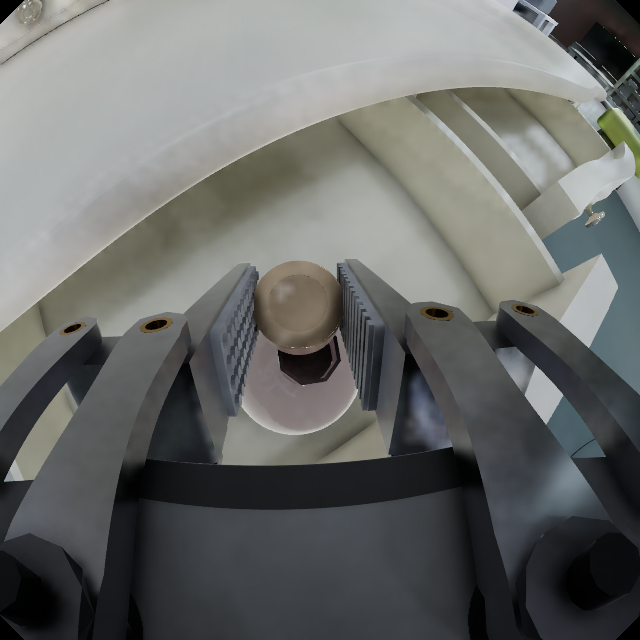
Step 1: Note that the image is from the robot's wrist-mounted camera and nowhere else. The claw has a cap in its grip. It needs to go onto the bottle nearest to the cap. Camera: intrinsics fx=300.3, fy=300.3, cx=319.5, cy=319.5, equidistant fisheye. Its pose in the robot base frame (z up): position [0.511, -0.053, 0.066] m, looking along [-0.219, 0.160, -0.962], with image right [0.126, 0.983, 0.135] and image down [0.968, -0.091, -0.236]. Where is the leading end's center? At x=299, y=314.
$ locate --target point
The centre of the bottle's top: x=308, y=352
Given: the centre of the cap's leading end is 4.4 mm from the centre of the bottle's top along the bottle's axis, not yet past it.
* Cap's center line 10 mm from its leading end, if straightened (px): x=301, y=306

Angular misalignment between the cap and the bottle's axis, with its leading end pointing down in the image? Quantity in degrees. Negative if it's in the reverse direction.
0

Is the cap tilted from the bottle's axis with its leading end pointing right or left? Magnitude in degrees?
Right, 5°

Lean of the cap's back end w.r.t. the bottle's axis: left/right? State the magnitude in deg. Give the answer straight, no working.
Left, 5°

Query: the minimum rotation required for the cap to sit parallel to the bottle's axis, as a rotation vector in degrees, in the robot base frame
[-5, 1, 0]
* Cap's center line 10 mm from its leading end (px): x=298, y=306
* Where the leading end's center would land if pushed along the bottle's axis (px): x=298, y=317
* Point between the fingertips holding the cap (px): x=298, y=294
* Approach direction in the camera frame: [-0.13, 0.24, 0.96]

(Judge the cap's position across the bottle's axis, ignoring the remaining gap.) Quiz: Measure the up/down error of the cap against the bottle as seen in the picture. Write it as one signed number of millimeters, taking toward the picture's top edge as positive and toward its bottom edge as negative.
+13 mm

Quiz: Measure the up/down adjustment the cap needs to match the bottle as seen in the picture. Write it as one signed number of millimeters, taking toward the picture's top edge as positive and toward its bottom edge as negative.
-13 mm
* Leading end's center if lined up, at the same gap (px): x=310, y=351
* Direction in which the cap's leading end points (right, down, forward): [-0.04, 0.23, 0.97]

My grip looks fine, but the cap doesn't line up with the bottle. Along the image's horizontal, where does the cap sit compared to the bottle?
To the left of it.

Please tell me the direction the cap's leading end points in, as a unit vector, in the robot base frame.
[0.01, 0.09, -1.00]

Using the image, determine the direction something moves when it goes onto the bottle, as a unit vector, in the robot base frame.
[0.00, 0.00, -1.00]

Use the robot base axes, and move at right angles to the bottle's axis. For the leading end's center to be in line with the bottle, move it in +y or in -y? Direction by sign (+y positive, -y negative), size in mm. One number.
+2
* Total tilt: 5°
